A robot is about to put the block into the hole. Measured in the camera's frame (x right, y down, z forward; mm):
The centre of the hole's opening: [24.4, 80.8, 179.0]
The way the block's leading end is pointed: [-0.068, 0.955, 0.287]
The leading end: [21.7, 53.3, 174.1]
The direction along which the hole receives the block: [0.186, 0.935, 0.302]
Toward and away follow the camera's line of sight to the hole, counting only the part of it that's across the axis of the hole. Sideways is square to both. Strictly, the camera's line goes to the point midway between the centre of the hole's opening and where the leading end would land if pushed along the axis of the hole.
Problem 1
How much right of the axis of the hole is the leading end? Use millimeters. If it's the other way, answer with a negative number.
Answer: 2.5
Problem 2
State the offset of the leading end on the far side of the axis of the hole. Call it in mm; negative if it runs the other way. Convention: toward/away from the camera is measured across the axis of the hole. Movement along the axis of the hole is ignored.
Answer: 3.8
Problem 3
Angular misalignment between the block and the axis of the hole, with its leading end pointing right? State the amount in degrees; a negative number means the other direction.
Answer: -15
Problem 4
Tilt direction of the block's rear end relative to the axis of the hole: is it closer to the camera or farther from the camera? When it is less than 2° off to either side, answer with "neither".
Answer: neither
